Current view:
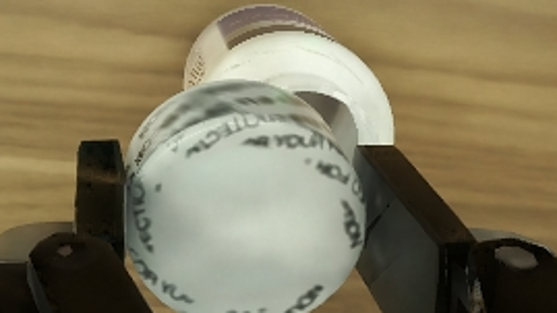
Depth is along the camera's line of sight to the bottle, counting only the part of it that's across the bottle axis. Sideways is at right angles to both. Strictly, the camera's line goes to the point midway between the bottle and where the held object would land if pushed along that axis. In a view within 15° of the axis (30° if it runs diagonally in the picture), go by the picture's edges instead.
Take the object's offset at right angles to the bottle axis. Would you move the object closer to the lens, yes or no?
No
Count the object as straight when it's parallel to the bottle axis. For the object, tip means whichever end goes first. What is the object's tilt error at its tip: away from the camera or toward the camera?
The tip is off by 13° toward the camera.
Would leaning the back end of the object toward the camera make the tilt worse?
No
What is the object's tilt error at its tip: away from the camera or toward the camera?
The tip is off by 13° toward the camera.
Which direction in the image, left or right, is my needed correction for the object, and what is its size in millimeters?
Right, 14.7 mm
